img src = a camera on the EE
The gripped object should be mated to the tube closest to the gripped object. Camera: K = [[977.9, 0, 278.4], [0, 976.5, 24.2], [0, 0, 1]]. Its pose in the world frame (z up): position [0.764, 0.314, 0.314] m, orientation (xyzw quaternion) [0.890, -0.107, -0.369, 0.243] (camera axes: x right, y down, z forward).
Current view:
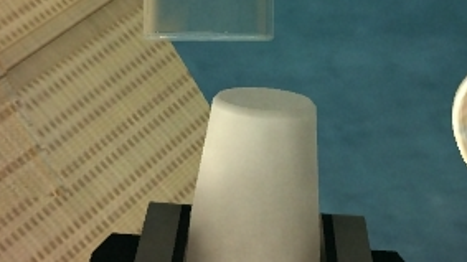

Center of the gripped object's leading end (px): (264, 98)
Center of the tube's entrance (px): (208, 40)
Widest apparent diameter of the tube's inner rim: 116 px
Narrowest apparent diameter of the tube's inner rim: 2 px
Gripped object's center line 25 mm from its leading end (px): (251, 259)
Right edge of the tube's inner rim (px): (266, 40)
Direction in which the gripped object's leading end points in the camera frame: [0.08, -0.98, -0.16]
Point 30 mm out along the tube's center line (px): (207, 226)
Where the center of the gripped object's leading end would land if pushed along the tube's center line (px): (265, 40)

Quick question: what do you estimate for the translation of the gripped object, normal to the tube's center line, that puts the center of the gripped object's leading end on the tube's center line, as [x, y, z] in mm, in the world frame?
[-16.6, -1.7, -2.8]

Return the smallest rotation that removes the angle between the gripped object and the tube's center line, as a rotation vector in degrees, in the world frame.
[-4, 5, 9]

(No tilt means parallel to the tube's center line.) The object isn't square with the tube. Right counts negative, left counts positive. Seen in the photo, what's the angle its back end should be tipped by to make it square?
-4.2°

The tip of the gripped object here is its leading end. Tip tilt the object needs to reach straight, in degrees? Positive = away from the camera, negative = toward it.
+10.3°

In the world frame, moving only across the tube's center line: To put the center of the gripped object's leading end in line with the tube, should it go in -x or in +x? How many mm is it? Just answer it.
-x, 17 mm

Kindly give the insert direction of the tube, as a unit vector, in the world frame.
[0.00, 0.85, -0.53]
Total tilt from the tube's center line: 11.1°
